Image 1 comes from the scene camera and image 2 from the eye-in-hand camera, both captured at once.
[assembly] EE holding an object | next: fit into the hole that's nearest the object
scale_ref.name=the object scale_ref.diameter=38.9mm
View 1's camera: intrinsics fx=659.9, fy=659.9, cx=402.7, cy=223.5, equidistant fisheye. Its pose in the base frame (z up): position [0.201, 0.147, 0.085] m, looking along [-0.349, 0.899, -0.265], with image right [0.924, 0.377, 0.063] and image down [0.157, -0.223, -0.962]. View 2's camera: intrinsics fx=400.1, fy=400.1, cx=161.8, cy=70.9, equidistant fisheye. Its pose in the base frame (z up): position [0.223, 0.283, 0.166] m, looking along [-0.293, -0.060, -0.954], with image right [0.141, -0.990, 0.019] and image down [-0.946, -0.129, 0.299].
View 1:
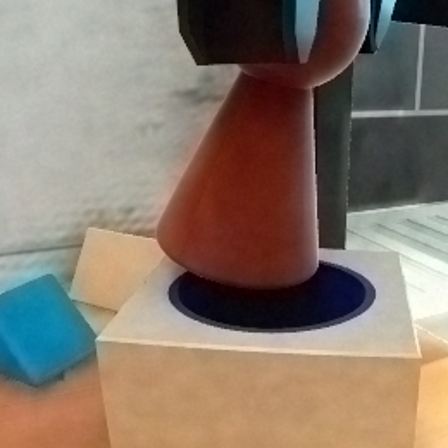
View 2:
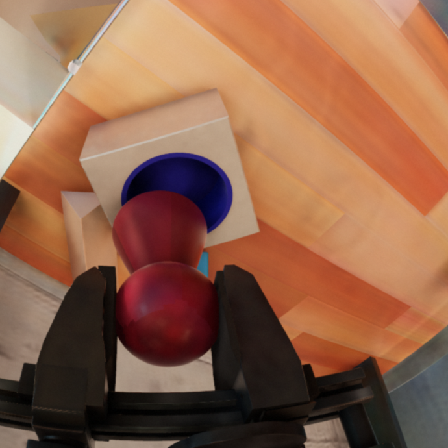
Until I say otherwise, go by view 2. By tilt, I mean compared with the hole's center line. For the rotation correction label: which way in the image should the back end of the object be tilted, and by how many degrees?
Left, 2.0°

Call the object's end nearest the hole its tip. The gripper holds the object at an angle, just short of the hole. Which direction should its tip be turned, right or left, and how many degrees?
Right, 2.0 degrees

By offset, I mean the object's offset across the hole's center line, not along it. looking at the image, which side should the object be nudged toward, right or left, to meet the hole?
right

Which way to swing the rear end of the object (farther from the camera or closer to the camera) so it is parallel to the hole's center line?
Farther

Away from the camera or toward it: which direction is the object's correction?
Toward the camera.

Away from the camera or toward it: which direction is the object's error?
Away from the camera.
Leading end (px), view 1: (236, 248)
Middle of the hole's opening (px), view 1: (271, 288)
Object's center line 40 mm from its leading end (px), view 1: (276, 83)
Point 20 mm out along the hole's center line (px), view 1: (272, 200)
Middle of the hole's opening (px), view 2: (177, 200)
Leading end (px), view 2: (159, 232)
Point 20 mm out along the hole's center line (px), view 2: (179, 232)
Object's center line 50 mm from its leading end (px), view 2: (165, 302)
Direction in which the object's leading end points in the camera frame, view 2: [-0.04, -0.05, 1.00]
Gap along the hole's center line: 5 mm
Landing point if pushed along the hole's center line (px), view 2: (159, 224)
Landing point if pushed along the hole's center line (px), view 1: (236, 270)

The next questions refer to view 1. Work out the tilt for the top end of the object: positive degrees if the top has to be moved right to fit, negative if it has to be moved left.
-12.1°

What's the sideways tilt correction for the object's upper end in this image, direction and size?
Left, 12.1°
